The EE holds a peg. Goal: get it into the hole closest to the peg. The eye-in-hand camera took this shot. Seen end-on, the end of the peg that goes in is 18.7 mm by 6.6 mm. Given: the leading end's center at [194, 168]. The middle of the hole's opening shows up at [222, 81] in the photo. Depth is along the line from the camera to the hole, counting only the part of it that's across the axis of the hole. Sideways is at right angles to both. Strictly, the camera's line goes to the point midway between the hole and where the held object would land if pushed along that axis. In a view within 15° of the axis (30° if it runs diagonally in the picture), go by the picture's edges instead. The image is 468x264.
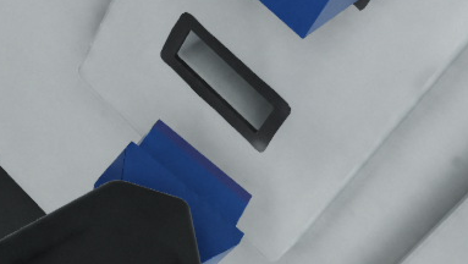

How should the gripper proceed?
Swing the peg's tail end 12° up in the image and 11° farther from the camera, pivoting on its leading end. Twist it 6° counterclockwise, as seen from its tail end. Move the peg 8.6 mm up in the image. Then push it straight in.

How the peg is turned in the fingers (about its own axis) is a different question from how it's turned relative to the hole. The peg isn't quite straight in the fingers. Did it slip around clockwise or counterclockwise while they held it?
It slipped around clockwise, 5 degrees.

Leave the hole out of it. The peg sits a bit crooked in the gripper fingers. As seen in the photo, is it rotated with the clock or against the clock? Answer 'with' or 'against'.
with

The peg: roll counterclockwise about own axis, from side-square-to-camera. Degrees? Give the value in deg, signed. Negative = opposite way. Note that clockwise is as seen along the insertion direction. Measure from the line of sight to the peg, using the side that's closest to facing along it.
-8
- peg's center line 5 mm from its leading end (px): [182, 186]
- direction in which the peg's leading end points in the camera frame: [0.41, -0.46, 0.79]
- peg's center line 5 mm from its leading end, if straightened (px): [175, 183]
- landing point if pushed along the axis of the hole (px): [254, 122]
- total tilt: 16°
